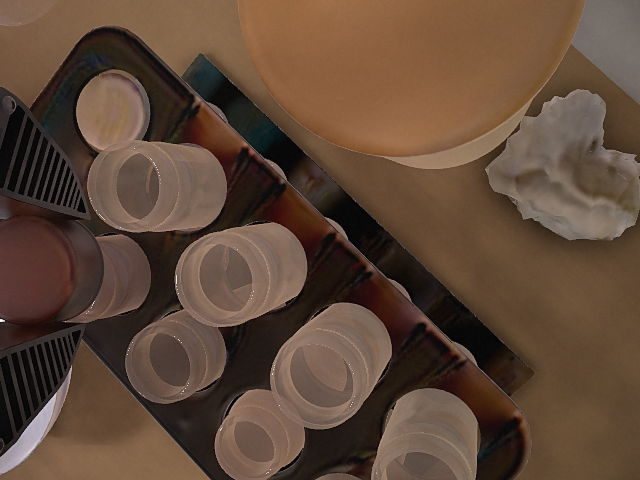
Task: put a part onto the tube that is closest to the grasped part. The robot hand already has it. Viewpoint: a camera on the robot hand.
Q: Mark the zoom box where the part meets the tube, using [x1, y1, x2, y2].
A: [0, 160, 230, 390]
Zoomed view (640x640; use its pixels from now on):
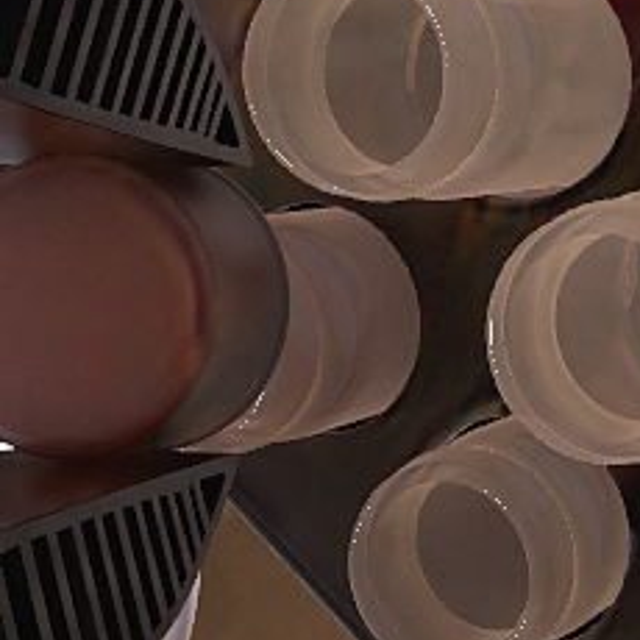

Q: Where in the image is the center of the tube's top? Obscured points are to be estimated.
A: (181, 348)

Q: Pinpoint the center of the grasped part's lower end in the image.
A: (151, 302)

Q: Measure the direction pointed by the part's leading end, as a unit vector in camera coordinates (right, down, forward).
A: [0.12, 0.02, 0.99]

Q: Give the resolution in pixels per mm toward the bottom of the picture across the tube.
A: 8.6

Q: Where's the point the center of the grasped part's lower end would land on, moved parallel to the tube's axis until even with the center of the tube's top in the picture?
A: (267, 281)

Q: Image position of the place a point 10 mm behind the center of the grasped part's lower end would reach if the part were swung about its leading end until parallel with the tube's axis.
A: (84, 313)

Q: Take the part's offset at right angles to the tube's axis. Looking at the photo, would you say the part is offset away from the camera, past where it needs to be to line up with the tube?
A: No

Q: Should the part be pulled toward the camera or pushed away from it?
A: pushed

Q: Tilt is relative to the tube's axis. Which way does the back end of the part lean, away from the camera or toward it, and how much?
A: Toward the camera, 8 degrees.

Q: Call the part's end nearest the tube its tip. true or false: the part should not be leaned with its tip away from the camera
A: true

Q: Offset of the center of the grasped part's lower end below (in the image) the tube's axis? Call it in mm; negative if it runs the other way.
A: -5.6

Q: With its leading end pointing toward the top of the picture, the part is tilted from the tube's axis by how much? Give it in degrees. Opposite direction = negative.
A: -4

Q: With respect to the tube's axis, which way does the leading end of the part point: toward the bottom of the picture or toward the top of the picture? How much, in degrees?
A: 4° down
